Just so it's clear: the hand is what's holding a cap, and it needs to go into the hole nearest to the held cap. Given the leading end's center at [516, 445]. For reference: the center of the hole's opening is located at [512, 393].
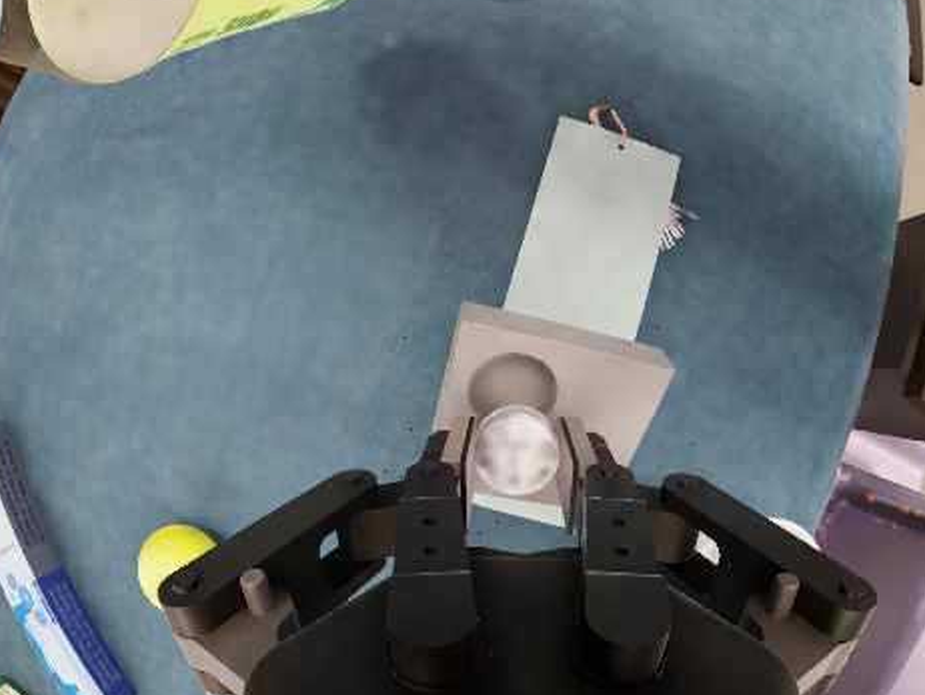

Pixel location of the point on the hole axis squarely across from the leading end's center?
[514, 410]
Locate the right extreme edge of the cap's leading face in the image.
[557, 441]
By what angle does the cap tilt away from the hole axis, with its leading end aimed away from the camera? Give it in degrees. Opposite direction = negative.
21
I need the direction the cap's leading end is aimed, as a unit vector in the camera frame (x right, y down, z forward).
[0.03, -0.25, 0.97]
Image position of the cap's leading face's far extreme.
[520, 483]
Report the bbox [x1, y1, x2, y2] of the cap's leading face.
[474, 405, 557, 483]
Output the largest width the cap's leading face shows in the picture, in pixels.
83 px
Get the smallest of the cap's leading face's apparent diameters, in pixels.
78 px
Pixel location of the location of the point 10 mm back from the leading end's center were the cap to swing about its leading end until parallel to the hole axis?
[518, 465]
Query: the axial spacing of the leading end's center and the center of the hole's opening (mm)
10 mm
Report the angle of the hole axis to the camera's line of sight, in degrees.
33°
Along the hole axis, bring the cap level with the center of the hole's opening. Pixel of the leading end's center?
[514, 427]
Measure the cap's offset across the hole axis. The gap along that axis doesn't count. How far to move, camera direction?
14 mm toward the camera.
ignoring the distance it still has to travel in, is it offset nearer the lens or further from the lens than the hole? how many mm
further from the lens, 14 mm
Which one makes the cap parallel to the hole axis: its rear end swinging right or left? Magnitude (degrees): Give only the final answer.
right, 1°
